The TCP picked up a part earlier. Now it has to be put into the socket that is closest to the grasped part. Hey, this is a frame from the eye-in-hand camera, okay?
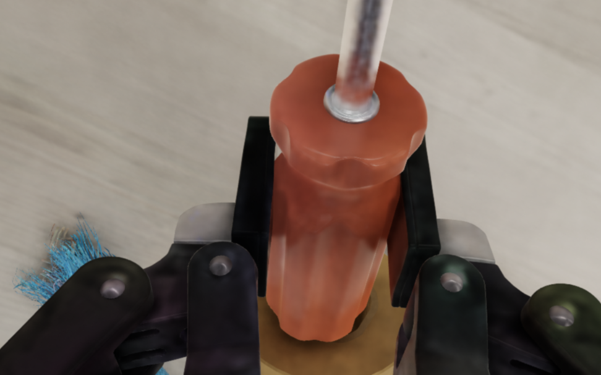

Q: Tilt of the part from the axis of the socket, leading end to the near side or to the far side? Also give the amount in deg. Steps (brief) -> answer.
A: If it were straight, the part would be seen about 39° from end-on
It's seen about 26° from end-on
Its back end leans 39 - 26 = 13° to the near side, so its leading end points to the far side
Answer: 13° to the far side
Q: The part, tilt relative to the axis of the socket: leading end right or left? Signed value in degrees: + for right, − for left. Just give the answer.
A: 0
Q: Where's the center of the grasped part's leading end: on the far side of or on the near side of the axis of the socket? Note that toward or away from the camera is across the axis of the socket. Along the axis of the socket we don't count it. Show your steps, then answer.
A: Leading end at (315, 300), socket at (322, 296)
Gap along the axis ≈ 5.6 mm
Pushed straight in, it lands at (313, 312)
Its miss has a component of 17.5 px to the near side
Scale that way ≈ 2.57 px/mm
Offset = 17.5 / 2.57 = 6.8 mm
Answer: near side
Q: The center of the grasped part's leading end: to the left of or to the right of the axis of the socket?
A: left
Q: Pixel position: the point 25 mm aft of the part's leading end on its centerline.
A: (322, 259)
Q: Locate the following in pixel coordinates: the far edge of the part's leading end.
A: (323, 262)
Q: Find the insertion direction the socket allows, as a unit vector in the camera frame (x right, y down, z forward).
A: [-0.10, 0.76, 0.64]
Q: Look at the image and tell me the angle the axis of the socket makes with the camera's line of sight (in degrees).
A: 39
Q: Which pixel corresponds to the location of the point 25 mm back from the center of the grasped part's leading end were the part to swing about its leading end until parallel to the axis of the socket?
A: (326, 243)
